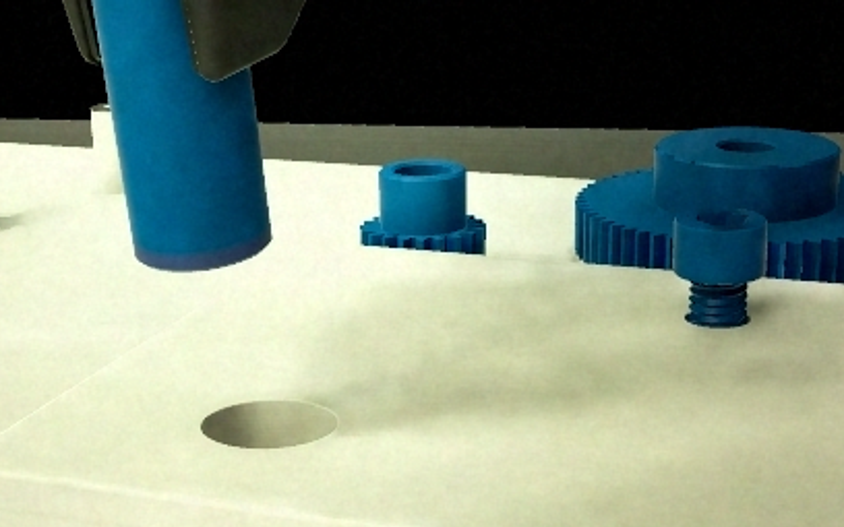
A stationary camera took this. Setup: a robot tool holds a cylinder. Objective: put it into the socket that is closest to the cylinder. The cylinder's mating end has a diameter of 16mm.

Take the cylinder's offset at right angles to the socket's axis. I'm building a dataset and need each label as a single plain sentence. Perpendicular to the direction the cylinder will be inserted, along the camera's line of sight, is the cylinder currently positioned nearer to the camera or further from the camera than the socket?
It is positioned nearer to the camera.
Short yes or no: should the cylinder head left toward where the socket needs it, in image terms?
No
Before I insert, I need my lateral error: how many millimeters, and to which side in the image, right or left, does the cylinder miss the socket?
6.8 mm, left
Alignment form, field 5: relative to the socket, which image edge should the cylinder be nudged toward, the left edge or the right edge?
Right edge
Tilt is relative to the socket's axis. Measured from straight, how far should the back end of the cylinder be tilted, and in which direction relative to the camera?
4°, away from the camera
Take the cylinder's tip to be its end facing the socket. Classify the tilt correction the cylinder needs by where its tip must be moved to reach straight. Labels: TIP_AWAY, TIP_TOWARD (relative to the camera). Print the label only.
TIP_TOWARD
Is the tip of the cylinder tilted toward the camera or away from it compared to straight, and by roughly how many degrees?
Away from the camera, 4°
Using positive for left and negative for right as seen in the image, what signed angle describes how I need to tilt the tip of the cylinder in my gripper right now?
5°
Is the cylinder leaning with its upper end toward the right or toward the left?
Its upper end is leaning toward the left.
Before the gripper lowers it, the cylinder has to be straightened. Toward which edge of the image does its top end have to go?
Right
